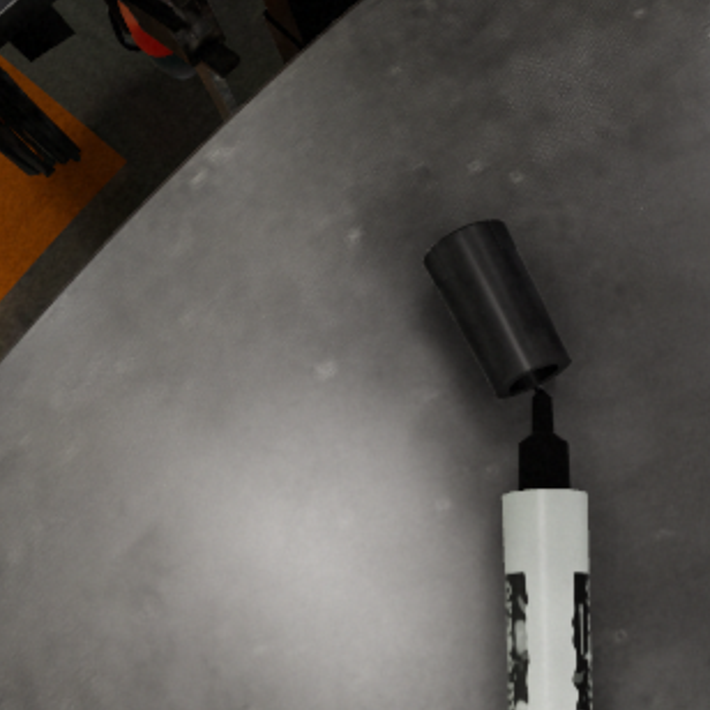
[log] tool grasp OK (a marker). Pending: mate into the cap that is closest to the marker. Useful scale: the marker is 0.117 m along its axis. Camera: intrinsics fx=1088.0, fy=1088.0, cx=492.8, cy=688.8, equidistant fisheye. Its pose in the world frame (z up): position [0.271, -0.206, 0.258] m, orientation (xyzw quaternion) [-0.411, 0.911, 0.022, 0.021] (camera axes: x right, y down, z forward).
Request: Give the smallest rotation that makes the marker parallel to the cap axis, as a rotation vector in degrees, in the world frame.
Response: [0, 0, 24]
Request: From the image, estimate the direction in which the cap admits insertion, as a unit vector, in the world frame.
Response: [0.96, -0.27, 0.01]
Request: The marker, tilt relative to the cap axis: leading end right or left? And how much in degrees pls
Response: 24° right
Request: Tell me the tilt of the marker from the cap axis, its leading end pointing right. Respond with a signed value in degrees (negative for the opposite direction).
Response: 24
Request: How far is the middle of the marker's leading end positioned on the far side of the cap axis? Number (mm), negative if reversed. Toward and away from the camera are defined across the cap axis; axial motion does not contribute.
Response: -2.0
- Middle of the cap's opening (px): (533, 378)
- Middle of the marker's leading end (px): (541, 387)
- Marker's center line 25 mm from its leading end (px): (545, 516)
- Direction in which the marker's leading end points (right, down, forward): [-0.02, -1.00, -0.03]
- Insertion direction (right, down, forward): [-0.43, -0.90, -0.01]
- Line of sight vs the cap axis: 77°
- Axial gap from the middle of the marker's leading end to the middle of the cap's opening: 2.8 mm
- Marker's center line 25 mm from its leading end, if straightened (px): (599, 503)
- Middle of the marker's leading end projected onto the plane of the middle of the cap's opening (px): (534, 374)
